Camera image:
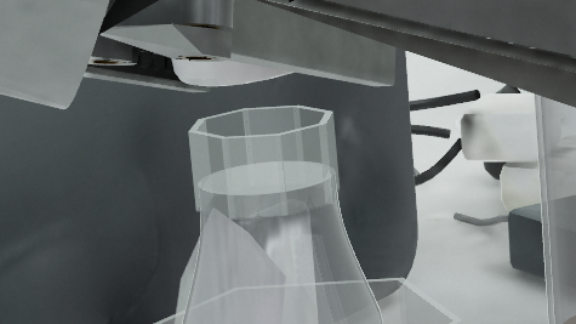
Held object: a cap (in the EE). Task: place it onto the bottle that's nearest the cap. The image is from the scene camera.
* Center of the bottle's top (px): [260, 121]
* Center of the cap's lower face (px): [263, 62]
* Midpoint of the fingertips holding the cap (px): [285, 30]
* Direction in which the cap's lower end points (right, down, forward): [0.21, 0.94, 0.28]
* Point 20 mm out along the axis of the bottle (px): [251, 15]
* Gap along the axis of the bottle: 11.0 mm
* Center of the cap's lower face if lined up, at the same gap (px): [255, 63]
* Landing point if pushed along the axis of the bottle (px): [268, 119]

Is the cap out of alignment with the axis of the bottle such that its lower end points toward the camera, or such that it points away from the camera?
Away

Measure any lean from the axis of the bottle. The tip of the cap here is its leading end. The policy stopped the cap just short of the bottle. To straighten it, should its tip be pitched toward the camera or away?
Its tip should be pitched toward the camera.

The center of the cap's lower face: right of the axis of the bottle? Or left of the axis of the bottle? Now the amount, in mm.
Right, 1.5 mm

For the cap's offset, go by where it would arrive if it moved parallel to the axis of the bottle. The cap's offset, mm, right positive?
1.5 mm

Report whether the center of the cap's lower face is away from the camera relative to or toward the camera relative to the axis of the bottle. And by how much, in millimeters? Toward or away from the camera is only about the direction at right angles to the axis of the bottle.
Away, 0.8 mm

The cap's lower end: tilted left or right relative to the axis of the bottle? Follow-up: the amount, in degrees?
Right, 7°

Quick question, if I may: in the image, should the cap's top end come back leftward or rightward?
It should come back 7° rightward.
